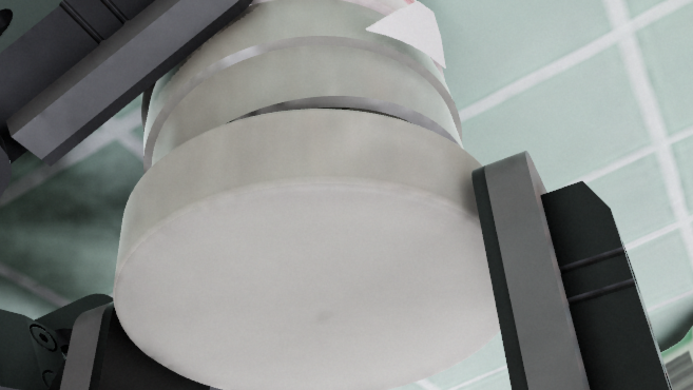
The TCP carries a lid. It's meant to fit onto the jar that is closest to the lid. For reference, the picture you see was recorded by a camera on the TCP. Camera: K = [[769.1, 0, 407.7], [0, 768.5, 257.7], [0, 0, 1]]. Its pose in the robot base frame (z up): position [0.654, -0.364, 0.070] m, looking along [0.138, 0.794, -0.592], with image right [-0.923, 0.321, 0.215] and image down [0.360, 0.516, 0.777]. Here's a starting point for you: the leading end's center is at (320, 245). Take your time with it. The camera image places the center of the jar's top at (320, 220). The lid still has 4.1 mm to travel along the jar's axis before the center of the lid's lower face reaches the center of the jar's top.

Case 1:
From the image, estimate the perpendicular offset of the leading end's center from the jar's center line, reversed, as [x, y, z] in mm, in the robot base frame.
[-0.7, -0.4, 0.0]
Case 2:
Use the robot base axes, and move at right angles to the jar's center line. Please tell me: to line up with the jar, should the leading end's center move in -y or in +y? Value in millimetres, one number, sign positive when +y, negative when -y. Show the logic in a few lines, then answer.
Move right ≈ 0.6 mm, along [-0.95, 0.30, 0.00]
Move away from the camera ≈ -0.6 mm, along [0.30, 0.95, 0.00]
y: 0.6 × 0.3 + -0.6 × 0.95 = -0.4 mm
Answer: -0.4
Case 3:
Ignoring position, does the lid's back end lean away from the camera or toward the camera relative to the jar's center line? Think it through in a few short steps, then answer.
If it were straight, the lid would be seen about 51° from end-on
It's seen about 53° from end-on
Its back end leans 53 - 51 = 2° away from the camera, so its leading end points toward the camera
Answer: away
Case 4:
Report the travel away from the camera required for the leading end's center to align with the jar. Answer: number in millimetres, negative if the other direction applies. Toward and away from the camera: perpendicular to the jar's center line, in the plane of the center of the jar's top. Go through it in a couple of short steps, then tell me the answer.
Leading end at (320, 245), jar at (320, 220)
Gap along the axis ≈ 4.1 mm
Pushed straight on, it lands at (316, 223)
Its miss has a component of 2.6 px away from the camera
Scale that way ≈ 4.49 px/mm
Offset = 2.6 / 4.49 = 0.6 mm
Answer: -0.6
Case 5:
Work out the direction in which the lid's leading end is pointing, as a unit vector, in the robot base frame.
[-0.12, 0.01, -0.99]
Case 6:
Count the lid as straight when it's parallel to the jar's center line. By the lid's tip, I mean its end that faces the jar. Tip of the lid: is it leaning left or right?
Right.
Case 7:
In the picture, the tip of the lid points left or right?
right
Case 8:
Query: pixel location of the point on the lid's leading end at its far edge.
(339, 337)
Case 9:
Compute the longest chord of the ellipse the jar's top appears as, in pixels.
323
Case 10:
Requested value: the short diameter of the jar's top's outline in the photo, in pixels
211
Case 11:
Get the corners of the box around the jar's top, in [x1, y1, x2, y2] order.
[153, 95, 473, 311]
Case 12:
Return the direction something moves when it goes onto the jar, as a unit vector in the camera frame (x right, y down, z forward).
[-0.21, -0.78, 0.59]
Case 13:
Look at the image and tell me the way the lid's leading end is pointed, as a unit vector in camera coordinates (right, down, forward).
[-0.10, -0.81, 0.58]
